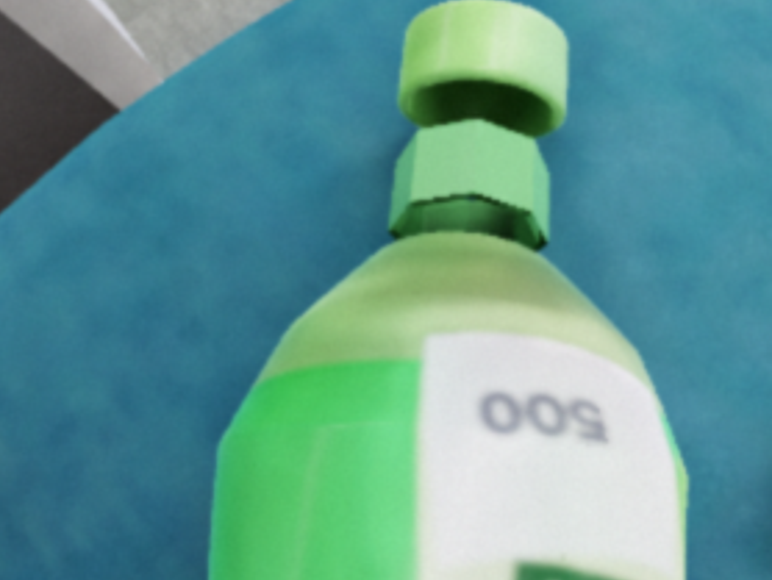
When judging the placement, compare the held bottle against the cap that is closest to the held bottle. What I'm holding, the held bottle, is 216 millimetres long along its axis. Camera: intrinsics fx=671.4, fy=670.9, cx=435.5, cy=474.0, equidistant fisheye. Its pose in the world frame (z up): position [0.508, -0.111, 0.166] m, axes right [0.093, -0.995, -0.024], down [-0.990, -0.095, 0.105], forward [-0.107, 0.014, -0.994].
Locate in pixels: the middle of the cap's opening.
[481, 112]
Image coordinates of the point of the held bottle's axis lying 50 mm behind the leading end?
[452, 454]
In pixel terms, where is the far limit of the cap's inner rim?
[478, 140]
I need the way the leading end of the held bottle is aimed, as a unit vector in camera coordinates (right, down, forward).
[0.08, -0.98, 0.16]
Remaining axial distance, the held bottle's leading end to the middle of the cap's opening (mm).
13 mm
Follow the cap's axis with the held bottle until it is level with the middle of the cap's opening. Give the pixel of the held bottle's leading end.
[478, 99]
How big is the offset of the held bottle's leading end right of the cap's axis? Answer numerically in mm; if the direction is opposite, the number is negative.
-1
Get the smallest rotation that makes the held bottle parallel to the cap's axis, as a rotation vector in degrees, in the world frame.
[0, -15, -1]
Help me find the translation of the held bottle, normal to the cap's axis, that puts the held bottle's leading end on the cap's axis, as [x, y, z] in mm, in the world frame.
[0.0, -0.7, -5.7]
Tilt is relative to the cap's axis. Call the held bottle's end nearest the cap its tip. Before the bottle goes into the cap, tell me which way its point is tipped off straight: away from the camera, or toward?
Away
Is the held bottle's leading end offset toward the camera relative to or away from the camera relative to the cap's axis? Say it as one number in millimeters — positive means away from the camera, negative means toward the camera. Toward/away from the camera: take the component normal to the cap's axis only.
-6
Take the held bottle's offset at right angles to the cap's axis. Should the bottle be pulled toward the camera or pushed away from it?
pushed
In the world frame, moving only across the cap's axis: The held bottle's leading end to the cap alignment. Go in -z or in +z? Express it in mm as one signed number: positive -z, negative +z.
6
